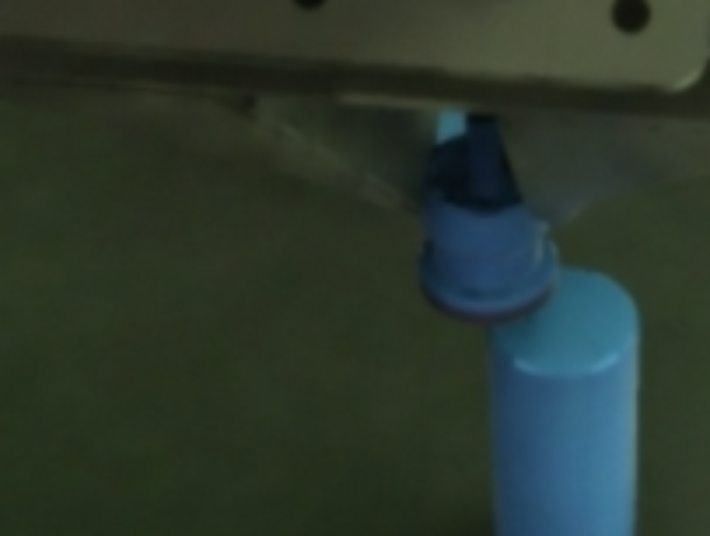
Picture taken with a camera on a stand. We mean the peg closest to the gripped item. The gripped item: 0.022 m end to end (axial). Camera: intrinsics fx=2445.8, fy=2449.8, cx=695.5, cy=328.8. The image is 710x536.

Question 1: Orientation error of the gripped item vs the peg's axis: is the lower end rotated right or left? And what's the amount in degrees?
0 degrees

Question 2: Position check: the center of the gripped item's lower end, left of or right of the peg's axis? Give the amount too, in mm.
left, 7.6 mm

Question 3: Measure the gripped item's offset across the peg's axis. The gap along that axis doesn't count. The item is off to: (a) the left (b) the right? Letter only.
a

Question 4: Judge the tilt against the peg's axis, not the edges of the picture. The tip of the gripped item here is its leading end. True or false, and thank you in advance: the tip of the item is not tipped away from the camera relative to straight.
True

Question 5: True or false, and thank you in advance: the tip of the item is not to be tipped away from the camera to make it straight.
False

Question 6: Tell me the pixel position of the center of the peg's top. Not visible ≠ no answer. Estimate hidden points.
[562, 318]

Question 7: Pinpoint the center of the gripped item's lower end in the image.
[488, 280]

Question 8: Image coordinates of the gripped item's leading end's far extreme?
[488, 234]

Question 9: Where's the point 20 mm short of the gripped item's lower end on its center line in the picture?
[484, 130]

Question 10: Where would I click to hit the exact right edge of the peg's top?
[638, 316]

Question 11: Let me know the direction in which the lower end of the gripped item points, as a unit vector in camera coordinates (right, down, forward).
[-0.04, 0.72, 0.69]

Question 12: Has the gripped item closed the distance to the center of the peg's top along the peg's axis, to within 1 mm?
no

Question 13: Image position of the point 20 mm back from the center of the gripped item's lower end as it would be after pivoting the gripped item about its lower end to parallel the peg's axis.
[482, 137]

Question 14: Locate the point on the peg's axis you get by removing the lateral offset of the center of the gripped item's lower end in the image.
[562, 286]
